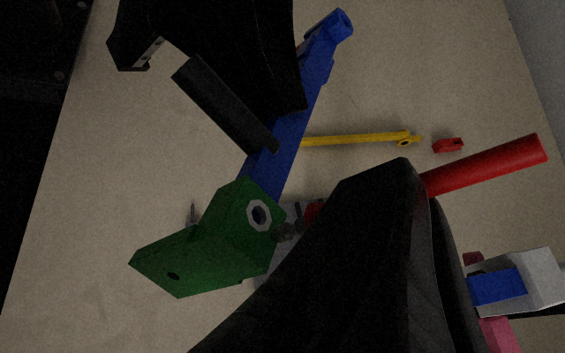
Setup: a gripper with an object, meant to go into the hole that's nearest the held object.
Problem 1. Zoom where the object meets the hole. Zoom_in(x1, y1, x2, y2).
zoom_in(230, 180, 330, 280)
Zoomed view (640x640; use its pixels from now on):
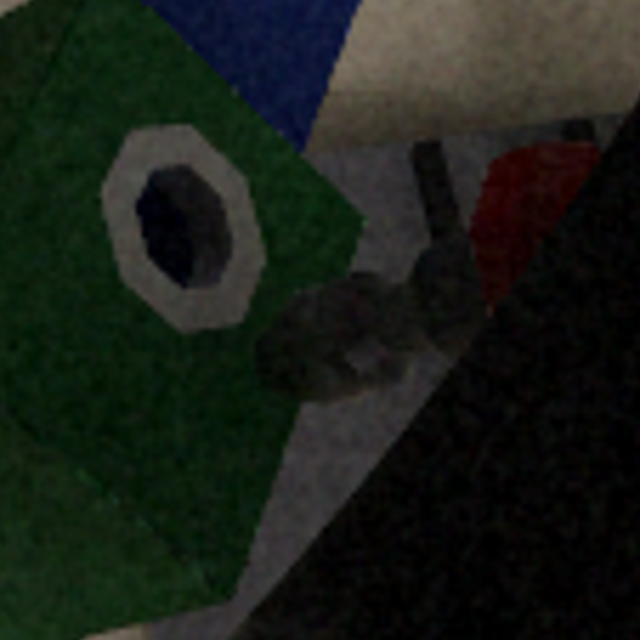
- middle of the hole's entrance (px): x=184, y=227
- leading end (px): x=271, y=363
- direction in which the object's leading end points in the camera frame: [-0.72, 0.33, 0.61]
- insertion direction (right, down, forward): [-0.72, 0.33, 0.61]
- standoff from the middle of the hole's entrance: 3 mm
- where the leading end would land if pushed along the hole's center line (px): x=231, y=376
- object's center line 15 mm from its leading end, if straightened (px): x=491, y=291
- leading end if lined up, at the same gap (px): x=223, y=212
